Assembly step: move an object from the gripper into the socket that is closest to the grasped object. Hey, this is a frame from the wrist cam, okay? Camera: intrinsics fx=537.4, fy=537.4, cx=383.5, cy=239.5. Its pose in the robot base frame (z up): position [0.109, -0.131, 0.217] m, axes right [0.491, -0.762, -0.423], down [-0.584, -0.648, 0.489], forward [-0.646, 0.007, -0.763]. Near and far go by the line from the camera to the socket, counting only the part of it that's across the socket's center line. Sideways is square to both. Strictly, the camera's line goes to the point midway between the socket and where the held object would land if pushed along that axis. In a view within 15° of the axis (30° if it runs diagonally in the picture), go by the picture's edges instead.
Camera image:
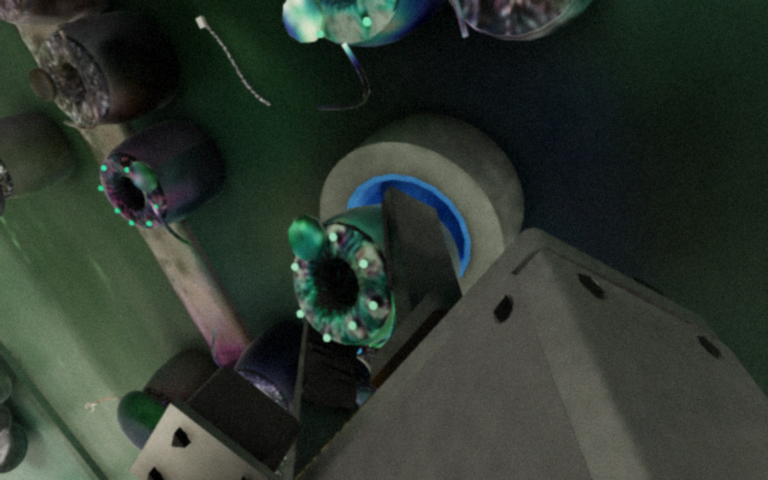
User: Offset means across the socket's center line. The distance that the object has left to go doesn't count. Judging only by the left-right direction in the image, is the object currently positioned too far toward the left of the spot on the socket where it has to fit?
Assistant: No
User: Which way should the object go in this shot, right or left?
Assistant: It should go left.
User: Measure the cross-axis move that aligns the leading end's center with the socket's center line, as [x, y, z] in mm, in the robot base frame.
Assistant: [1.1, 7.9, 0.0]
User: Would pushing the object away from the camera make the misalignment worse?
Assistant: Yes
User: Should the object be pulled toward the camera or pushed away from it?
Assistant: pulled
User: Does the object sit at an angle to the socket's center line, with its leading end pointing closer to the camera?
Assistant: No
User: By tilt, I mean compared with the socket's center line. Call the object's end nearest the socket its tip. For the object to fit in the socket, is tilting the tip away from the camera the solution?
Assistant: No
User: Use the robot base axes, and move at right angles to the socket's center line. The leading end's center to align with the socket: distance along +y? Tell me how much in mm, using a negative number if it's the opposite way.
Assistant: 8
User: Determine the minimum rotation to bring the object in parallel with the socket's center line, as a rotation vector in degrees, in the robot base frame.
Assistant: [20, -10, 0]
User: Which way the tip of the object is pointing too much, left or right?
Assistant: It points too much to the right.
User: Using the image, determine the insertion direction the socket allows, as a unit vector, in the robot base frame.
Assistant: [0.00, 0.00, -1.00]
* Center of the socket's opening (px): [404, 237]
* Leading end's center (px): [408, 262]
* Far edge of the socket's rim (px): [377, 273]
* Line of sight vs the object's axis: 34°
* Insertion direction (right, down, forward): [0.42, -0.49, 0.76]
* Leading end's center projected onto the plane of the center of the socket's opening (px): [417, 250]
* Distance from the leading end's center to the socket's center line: 8 mm
